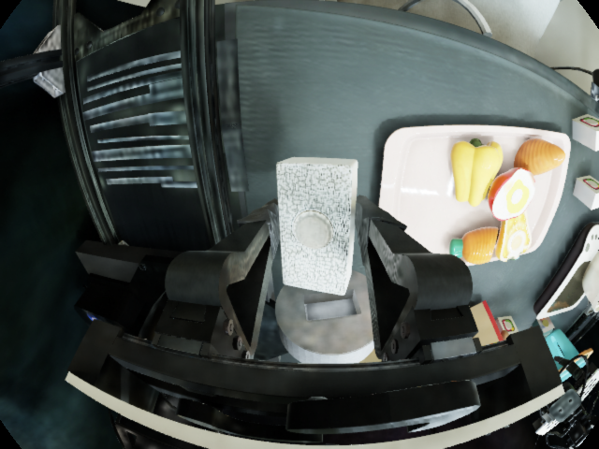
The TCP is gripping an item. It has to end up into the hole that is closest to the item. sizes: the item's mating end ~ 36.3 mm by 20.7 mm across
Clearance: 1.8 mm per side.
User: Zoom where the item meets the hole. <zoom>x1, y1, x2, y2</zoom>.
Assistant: <zoom>150, 60, 450, 360</zoom>
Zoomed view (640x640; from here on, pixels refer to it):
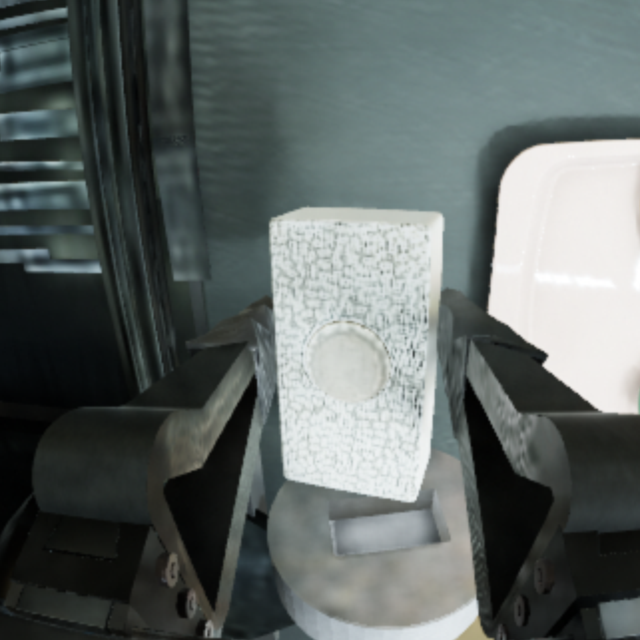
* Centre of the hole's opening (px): (387, 521)
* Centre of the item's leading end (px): (358, 470)
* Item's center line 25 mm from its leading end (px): (359, 389)
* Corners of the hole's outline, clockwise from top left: (326, 500), (435, 488), (452, 541), (334, 556)
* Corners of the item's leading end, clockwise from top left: (309, 440), (429, 460), (415, 504), (282, 479)
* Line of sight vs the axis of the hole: 38°
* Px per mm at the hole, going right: 2.9
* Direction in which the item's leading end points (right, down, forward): [0.02, 0.92, 0.39]
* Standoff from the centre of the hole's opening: 39.6 mm
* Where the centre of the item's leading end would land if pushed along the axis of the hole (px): (356, 550)

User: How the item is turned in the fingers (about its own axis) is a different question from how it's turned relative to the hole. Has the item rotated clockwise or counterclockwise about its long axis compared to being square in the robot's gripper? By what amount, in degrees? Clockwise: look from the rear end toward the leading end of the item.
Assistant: 15° clockwise

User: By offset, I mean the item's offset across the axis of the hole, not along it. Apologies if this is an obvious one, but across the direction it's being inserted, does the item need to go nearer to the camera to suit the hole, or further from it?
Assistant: further

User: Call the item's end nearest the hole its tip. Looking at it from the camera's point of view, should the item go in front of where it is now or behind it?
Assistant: behind

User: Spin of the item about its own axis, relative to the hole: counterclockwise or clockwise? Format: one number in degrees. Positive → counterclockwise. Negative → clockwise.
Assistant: -25

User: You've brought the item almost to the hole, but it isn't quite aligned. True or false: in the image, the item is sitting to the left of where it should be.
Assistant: True

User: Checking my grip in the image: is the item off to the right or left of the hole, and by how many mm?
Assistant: Left, 10.0 mm

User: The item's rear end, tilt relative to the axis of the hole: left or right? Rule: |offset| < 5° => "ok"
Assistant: ok

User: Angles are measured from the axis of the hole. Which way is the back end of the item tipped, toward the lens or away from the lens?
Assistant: Away from the lens
